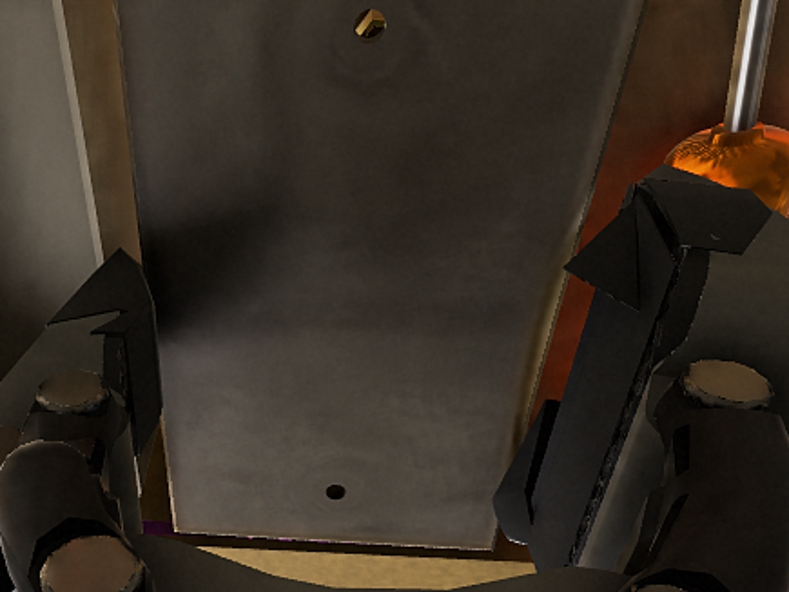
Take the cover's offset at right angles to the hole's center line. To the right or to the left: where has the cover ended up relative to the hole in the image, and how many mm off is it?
To the right, 7.6 mm

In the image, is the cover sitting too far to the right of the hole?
Yes

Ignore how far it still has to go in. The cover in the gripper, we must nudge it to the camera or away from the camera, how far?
Away from the camera, 2.2 mm.

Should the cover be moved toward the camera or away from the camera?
away from the camera
